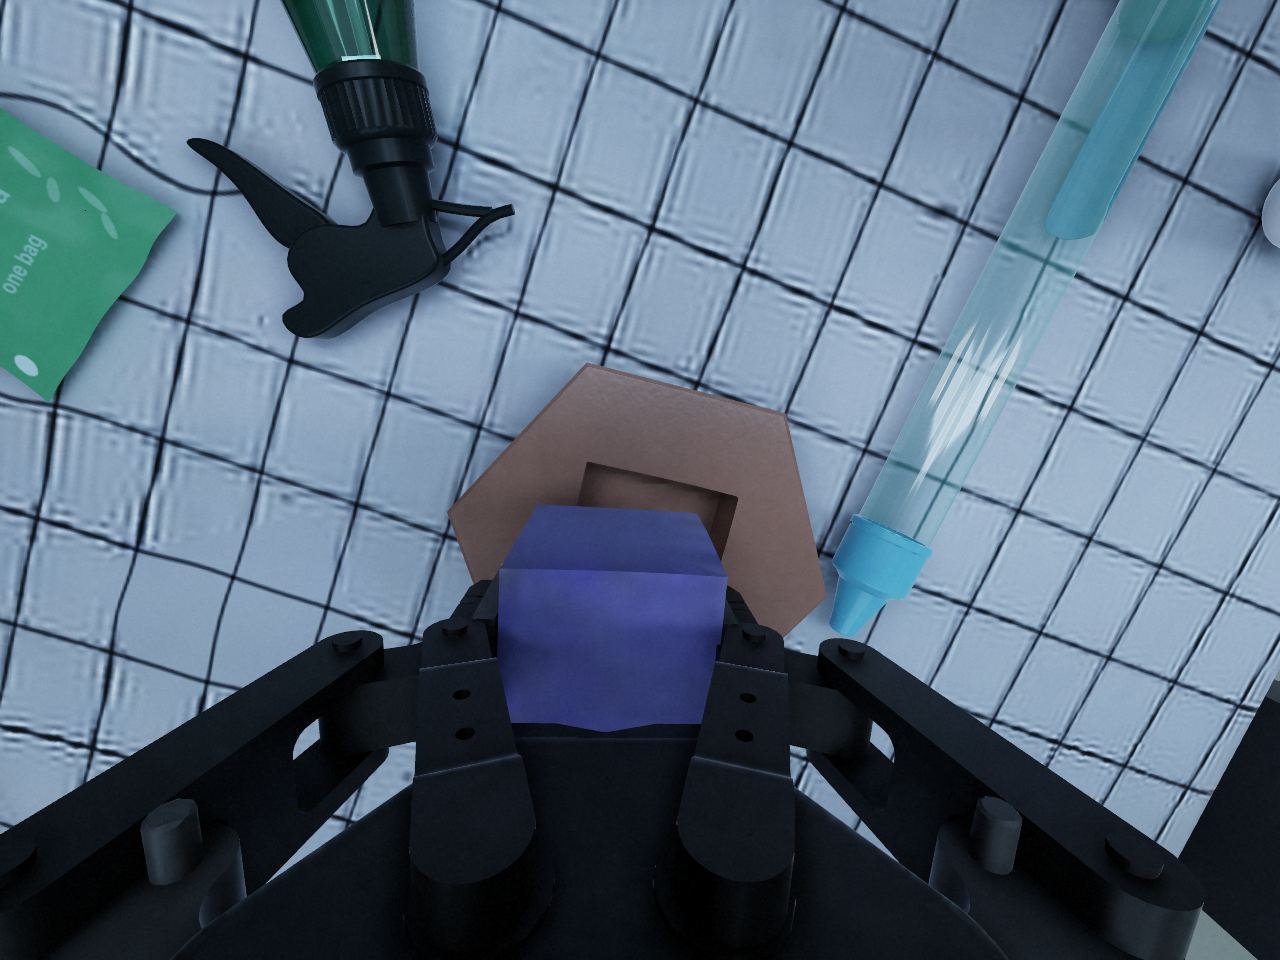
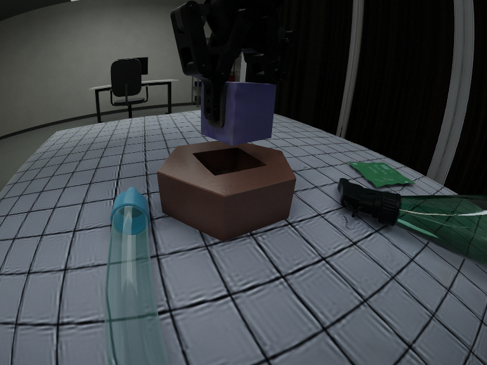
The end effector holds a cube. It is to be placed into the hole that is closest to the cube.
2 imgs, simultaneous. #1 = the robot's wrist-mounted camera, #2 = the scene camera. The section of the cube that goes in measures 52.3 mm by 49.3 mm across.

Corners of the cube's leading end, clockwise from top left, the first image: [537, 503], [697, 512], [682, 662], [532, 656]
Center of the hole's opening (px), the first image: [644, 556]
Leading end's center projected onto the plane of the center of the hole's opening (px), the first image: [612, 563]
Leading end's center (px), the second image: [235, 135]
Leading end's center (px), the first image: [613, 586]
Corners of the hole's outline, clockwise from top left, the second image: [191, 153], [237, 146], [267, 165], [214, 175]
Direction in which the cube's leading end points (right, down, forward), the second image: [-0.04, 0.90, 0.44]
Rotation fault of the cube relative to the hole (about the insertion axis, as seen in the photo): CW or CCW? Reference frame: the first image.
CCW
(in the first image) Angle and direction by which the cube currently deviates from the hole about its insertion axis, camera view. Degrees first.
10° counterclockwise
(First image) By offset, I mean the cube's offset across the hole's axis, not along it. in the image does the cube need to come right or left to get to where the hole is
right
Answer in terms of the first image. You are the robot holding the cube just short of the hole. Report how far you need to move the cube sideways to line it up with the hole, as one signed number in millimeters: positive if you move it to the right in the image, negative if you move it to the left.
+11.4 mm
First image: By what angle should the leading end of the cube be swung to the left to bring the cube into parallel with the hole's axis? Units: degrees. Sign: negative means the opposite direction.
0
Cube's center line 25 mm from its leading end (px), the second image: [236, 110]
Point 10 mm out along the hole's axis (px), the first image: [646, 566]
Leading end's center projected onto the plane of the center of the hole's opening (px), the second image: [234, 155]
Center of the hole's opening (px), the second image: [227, 159]
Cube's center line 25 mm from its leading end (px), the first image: [613, 625]
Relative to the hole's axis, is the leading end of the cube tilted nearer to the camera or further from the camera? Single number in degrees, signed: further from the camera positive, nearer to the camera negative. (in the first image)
-2
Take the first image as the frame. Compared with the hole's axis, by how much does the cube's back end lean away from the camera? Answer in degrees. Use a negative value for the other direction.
2
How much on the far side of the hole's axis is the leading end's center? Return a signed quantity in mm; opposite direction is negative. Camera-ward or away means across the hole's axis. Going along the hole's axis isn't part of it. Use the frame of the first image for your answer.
1.3
